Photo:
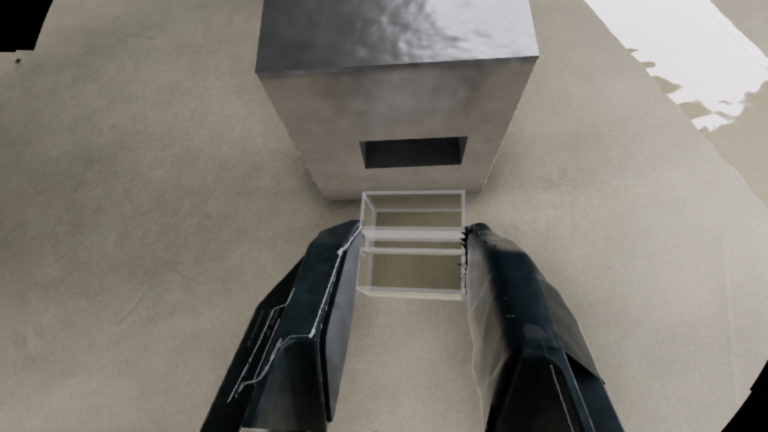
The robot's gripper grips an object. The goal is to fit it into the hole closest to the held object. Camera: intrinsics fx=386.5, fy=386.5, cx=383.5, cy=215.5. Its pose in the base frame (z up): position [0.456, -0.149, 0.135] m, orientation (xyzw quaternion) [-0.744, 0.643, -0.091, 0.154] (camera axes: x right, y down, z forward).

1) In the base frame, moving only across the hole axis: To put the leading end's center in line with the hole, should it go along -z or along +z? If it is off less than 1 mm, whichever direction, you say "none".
+z

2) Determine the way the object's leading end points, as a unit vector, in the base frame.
[1.00, 0.09, 0.03]

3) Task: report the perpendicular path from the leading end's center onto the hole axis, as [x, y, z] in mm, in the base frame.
[0.0, 0.3, 4.5]

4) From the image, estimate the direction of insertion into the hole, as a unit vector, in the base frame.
[0.99, 0.17, 0.00]

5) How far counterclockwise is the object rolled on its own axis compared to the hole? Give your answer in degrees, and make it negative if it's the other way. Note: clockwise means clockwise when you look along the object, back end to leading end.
7

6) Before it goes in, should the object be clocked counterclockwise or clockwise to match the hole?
clockwise

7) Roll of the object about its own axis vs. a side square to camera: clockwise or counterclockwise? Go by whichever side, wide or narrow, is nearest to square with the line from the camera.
Counterclockwise

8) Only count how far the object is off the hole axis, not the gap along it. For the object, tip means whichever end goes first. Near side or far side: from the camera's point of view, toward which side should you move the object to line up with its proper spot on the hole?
Near side

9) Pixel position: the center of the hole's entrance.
[413, 153]

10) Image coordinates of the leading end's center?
[415, 200]

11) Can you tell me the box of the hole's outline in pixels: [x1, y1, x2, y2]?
[358, 136, 468, 168]

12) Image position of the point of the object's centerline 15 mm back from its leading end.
[413, 249]

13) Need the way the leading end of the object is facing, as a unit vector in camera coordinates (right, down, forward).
[0.07, -0.95, 0.31]

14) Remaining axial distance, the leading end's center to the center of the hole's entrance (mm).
13.2 mm

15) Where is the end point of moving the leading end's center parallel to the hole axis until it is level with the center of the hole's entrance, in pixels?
[413, 160]
